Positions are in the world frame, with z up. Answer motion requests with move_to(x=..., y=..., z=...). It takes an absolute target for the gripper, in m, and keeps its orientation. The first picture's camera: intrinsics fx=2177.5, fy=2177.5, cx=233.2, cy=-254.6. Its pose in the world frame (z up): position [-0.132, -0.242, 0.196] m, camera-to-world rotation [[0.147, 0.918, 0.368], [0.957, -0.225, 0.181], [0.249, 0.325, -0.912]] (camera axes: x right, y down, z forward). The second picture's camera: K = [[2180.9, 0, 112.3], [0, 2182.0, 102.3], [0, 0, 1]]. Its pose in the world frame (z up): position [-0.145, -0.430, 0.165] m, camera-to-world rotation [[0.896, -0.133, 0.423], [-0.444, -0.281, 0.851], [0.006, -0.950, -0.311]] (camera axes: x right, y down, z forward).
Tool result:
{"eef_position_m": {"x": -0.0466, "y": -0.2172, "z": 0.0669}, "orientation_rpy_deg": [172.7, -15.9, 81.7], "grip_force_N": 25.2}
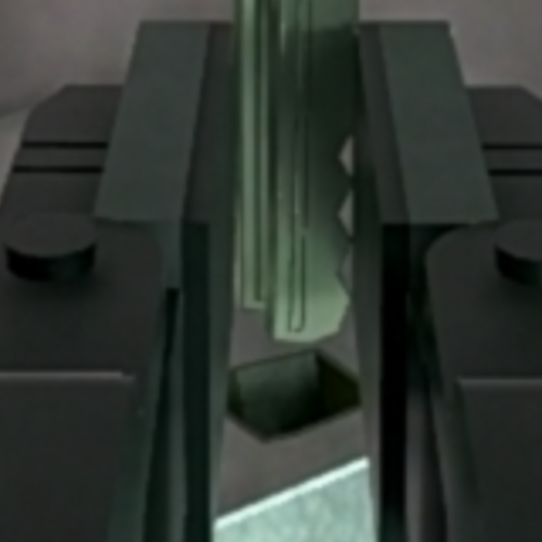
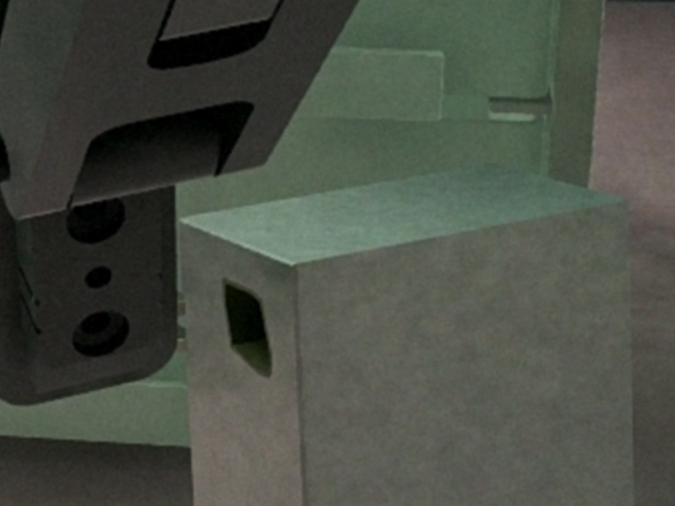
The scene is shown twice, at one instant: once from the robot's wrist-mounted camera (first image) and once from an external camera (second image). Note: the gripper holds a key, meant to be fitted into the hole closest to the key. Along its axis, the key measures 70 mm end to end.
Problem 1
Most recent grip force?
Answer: 25.2 N
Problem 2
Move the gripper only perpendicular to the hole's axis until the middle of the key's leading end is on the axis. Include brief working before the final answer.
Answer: Now at {"x": -0.0466, "y": -0.2172, "z": 0.0669}
Move by {"x": 0.0000, "y": -0.0005, "z": -0.0026}
x: -0.0466 + 0.0000 = -0.0466
y: -0.2172 - 0.0005 = -0.2177
z: 0.0669 - 0.0026 = 0.0643
Answer: move_to(x=-0.0466, y=-0.2177, z=0.0643)
